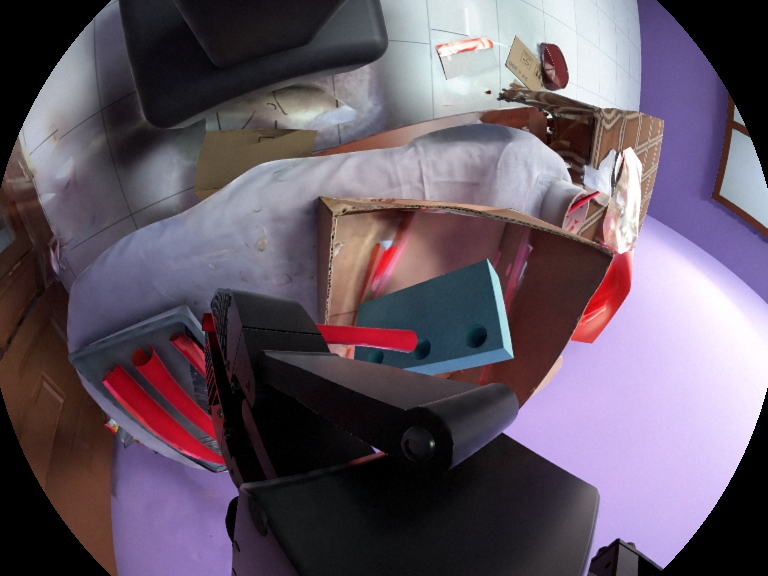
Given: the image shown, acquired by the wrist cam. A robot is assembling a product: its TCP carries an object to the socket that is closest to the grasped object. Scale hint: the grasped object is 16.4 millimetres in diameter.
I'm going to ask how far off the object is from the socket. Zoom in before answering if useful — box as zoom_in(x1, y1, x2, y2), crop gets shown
zoom_in(330, 270, 470, 410)
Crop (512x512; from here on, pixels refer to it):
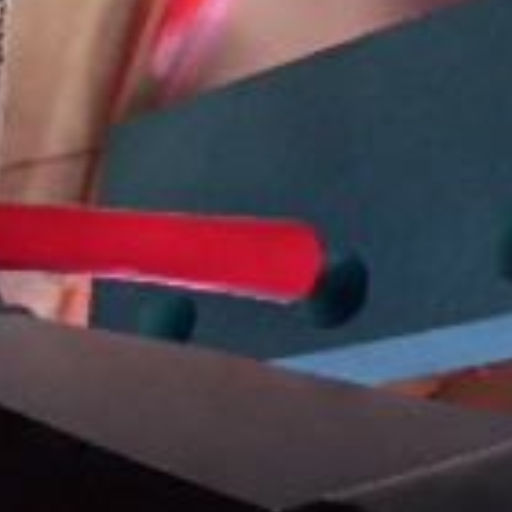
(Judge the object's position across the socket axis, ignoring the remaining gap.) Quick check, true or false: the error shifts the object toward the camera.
True
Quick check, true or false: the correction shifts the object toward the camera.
False
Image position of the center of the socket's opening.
[331, 287]
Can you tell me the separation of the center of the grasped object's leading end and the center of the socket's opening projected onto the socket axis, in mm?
20.4 mm
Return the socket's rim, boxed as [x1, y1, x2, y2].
[295, 247, 368, 329]
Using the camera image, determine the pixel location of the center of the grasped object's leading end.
[289, 261]
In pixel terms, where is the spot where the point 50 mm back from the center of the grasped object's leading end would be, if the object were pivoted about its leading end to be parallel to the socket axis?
[124, 170]
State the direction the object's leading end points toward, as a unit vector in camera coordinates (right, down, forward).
[0.76, 0.17, 0.62]
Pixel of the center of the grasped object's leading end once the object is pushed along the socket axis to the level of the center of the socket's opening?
[340, 288]
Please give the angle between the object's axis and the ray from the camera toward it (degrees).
45°
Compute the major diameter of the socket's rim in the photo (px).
85 px
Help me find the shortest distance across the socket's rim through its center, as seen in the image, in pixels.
69 px
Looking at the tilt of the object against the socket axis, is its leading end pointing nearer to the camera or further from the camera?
nearer
